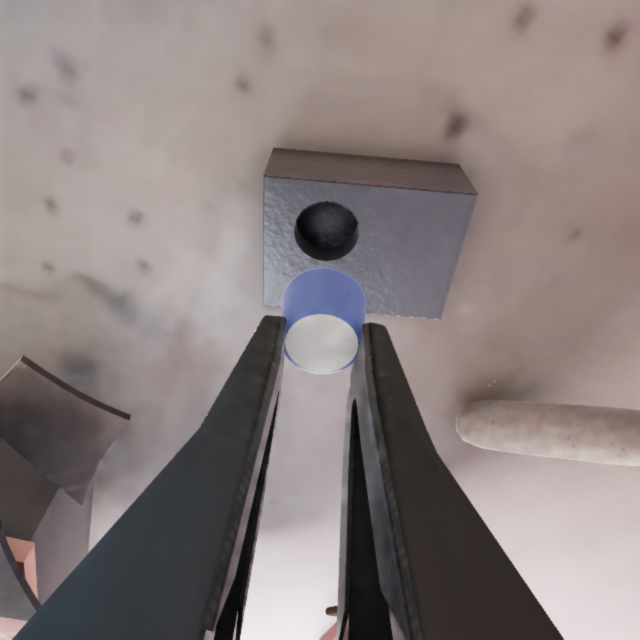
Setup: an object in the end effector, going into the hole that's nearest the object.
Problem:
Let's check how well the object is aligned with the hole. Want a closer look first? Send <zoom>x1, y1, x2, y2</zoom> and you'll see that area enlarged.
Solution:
<zoom>230, 120, 500, 390</zoom>
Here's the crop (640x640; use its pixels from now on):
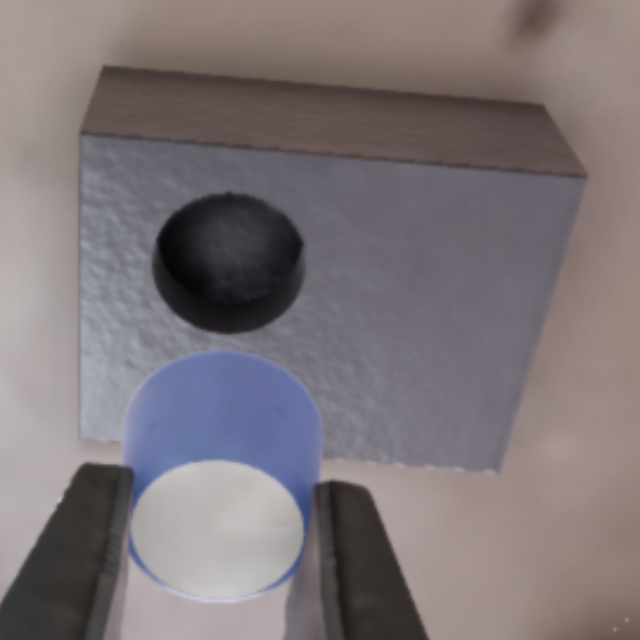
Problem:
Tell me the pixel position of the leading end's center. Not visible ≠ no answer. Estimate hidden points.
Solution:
[222, 436]
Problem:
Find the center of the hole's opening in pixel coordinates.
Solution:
[228, 266]
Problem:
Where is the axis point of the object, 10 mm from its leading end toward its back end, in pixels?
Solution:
[219, 495]
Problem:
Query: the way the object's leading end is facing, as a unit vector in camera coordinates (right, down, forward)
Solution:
[0.04, -0.56, 0.83]
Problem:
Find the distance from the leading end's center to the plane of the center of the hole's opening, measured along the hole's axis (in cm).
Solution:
4.8
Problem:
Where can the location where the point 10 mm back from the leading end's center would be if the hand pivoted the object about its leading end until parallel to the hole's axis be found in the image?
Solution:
[220, 500]
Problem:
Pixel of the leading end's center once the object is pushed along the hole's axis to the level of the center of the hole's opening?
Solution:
[230, 232]
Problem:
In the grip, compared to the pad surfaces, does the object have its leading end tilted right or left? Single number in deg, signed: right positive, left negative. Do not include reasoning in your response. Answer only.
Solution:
0
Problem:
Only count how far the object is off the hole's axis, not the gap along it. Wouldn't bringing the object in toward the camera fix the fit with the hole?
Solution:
No
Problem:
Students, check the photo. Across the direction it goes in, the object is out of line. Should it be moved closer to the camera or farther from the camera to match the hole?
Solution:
Farther
